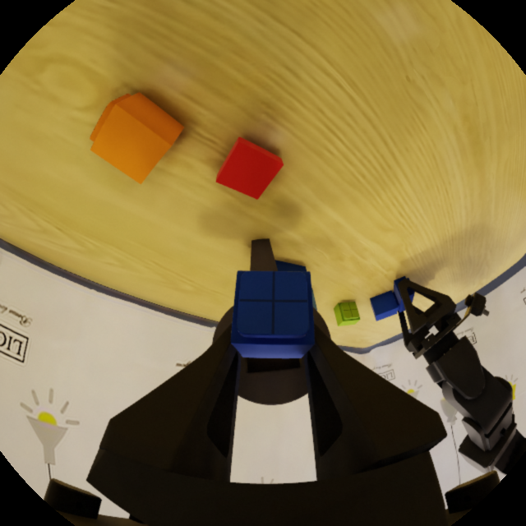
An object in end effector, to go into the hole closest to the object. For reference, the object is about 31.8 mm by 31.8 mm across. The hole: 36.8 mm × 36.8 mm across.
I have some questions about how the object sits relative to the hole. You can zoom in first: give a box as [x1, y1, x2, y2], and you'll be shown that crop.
[190, 260, 350, 420]
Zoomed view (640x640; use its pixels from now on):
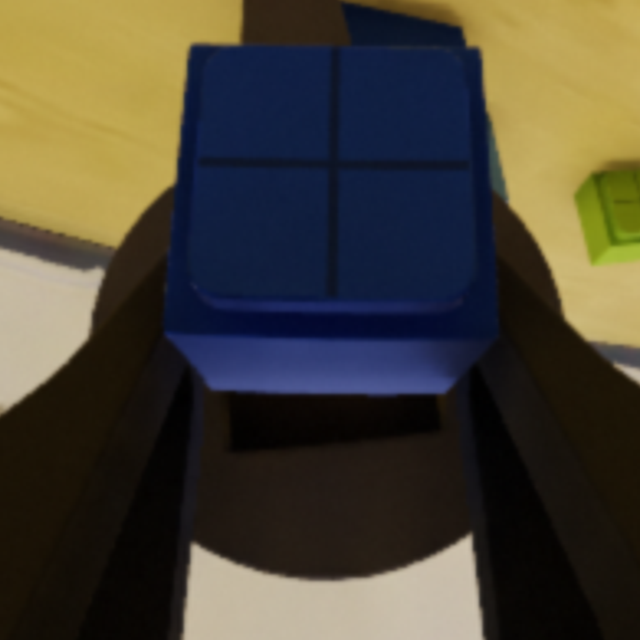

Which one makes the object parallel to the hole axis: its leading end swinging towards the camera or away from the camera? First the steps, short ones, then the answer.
If it were straight, the object would be seen about 20° from end-on
It's seen about 15° from end-on
Its back end leans 20 - 15 = 5° towards the camera, so its leading end points away from the camera
So: towards

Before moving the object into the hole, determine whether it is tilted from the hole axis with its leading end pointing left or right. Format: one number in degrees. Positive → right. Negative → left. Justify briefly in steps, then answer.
Leading end at [330, 282]
30 mm back along its center line: [332, 210]
If it were straight, that would be at [325, 189]
The difference has a component of 5.5 px right
At about 9.22 px/mm, that's 5.5 / 9.22 = 0.6 mm
Its back end leans asin(0.6 / 30) = 1° that way, so its leading end points left
So: -1

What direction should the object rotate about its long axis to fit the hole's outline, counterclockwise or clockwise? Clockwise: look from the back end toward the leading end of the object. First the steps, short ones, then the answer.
Across its leading end, its midline runs from [216, 278] to [444, 282]
Matched to the hole, that would run from [216, 292] to [443, 269]
So it's rolled about 7° clockwise
So: counterclockwise
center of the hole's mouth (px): [326, 337]
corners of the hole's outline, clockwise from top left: [212, 248], [419, 227], [450, 429], [223, 453]
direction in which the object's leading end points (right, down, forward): [0.03, 0.53, 0.85]
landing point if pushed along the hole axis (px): [333, 337]
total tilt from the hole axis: 5°
